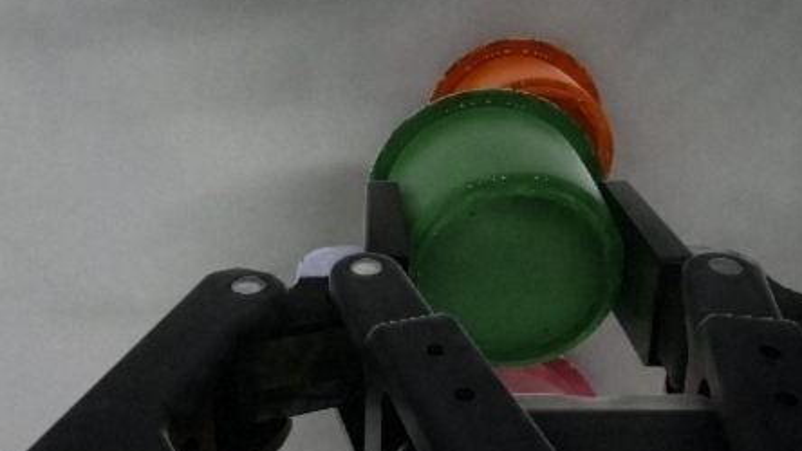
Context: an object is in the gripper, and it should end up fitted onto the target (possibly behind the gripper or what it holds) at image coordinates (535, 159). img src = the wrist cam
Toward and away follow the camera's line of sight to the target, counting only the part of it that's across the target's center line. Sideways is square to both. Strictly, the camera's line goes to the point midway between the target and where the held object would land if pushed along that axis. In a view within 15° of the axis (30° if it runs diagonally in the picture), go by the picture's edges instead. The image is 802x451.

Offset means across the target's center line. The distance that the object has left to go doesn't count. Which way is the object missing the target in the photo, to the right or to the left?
It's missing it to the left.

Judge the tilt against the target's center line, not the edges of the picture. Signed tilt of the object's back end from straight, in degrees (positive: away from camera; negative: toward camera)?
+4°

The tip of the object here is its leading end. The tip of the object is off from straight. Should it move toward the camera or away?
away

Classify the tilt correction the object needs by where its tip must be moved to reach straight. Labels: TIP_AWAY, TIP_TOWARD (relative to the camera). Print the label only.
TIP_AWAY
